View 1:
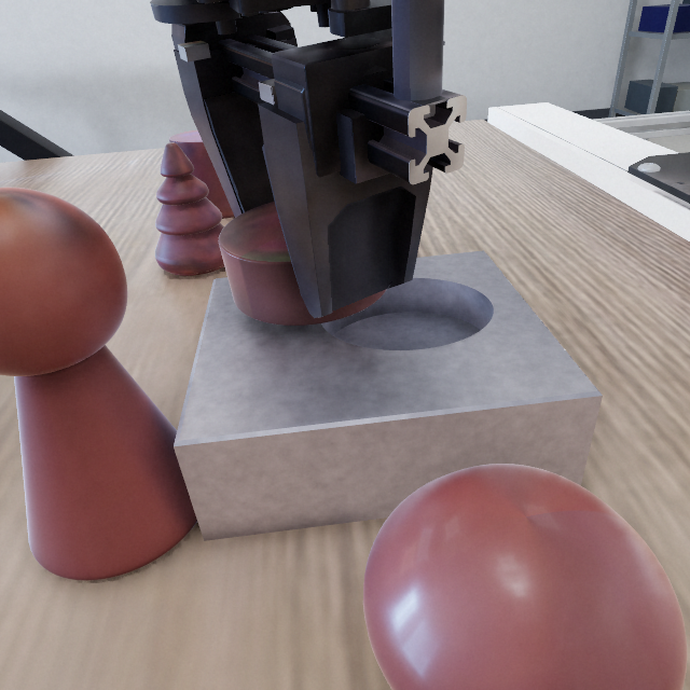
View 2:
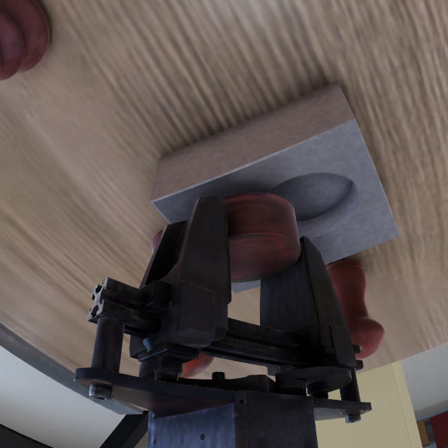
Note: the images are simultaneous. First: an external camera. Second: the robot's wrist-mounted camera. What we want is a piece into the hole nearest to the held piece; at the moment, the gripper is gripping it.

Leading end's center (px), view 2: (241, 220)
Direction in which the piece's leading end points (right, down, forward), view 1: [0.10, 0.76, 0.64]
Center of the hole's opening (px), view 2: (306, 209)
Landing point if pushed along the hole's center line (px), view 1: (313, 300)
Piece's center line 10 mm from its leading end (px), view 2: (242, 242)
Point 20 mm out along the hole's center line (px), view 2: (314, 248)
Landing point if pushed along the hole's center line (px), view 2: (241, 213)
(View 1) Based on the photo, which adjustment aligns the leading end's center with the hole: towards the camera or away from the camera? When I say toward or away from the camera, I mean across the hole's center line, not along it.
Towards
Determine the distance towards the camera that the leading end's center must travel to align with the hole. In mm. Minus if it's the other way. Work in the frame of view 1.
8.3
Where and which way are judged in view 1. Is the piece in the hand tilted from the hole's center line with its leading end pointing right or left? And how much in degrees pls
2° right
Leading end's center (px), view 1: (311, 287)
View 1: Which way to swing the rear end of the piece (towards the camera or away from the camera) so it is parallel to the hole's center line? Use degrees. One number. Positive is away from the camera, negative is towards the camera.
7
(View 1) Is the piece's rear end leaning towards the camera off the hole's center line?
Yes
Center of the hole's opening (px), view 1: (405, 310)
